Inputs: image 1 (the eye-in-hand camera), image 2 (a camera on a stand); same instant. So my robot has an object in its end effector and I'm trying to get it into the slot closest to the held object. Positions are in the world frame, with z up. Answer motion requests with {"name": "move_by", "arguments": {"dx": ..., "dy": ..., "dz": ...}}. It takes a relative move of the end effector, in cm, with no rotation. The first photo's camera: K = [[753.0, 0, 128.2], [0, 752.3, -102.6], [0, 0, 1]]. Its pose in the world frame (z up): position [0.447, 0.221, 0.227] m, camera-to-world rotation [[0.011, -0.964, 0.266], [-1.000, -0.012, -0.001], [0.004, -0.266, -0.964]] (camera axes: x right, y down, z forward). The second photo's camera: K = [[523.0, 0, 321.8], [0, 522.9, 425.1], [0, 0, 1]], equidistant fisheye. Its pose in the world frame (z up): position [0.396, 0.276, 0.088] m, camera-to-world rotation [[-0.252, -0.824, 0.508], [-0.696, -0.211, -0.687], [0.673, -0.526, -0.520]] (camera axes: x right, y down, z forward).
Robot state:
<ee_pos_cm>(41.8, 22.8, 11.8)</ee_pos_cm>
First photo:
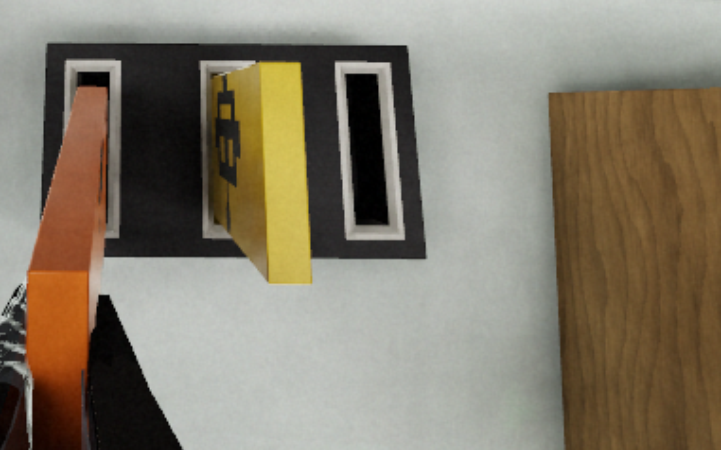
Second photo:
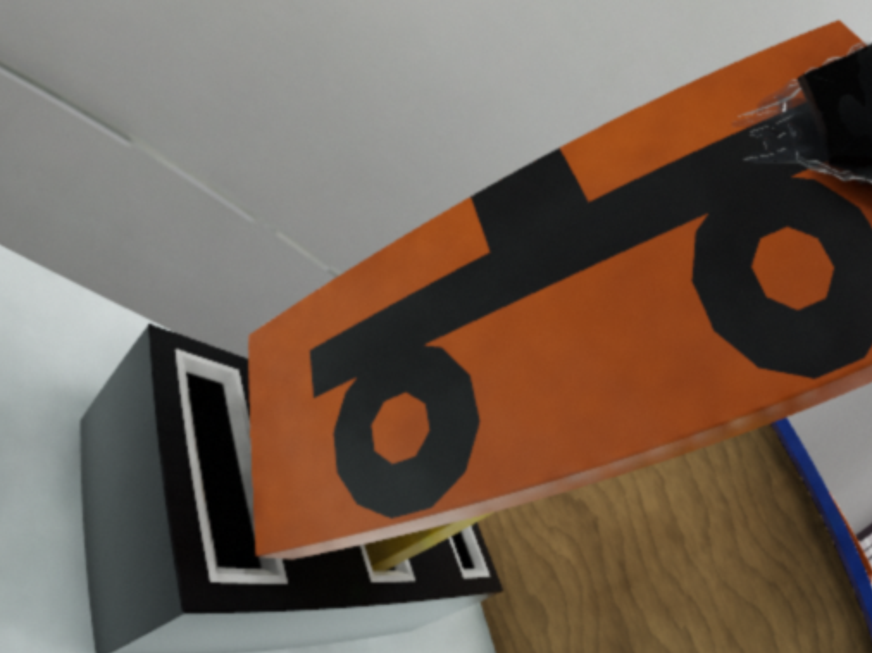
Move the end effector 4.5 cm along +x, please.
{"name": "move_by", "arguments": {"dx": 4.5, "dy": 0.0, "dz": 0.0}}

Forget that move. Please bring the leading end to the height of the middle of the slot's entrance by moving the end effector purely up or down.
{"name": "move_by", "arguments": {"dx": 0.0, "dy": 0.0, "dz": -1.0}}
